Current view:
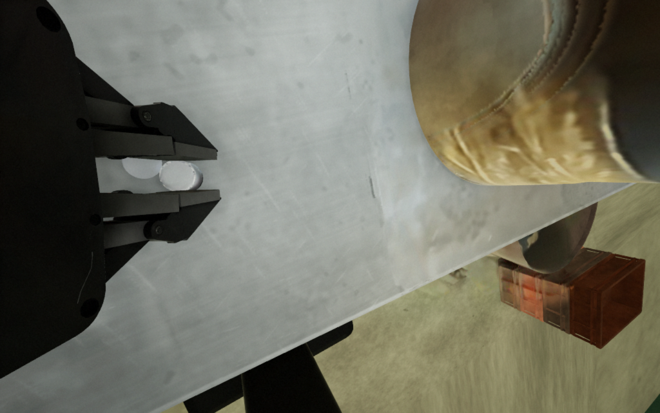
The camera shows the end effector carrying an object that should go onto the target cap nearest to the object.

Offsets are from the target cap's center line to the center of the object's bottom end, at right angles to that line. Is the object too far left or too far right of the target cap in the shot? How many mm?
Left, 3.4 mm
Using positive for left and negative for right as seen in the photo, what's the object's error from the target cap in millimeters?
+3.4 mm
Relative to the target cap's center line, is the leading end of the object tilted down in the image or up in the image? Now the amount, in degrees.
Hard to tell from this view: probably between 14.0° up and 38.0° down. A closer look or another angle would help.
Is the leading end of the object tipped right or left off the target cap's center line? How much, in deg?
Hard to tell from this view: somewhere between 43.0° left and 3.0° right. A closer look or another angle would help.
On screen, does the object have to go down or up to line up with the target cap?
Down
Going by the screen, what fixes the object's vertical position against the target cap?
Bring it lower
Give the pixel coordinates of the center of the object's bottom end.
(178, 175)
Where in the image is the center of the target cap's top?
(186, 177)
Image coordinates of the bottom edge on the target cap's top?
(187, 192)
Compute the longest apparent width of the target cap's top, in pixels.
35 px
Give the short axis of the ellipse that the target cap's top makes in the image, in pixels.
30 px
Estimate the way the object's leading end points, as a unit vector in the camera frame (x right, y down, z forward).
[-0.45, -0.14, 0.88]
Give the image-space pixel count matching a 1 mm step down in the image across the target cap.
1.6
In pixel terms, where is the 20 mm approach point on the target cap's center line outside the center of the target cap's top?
(182, 178)
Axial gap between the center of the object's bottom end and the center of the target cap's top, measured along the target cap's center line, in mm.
Hard to tell from nearly end-on: probably 0 to 12 mm. A look from the side would help.
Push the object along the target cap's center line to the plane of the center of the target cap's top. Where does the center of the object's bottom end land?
(179, 175)
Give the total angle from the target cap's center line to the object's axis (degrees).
3.5°
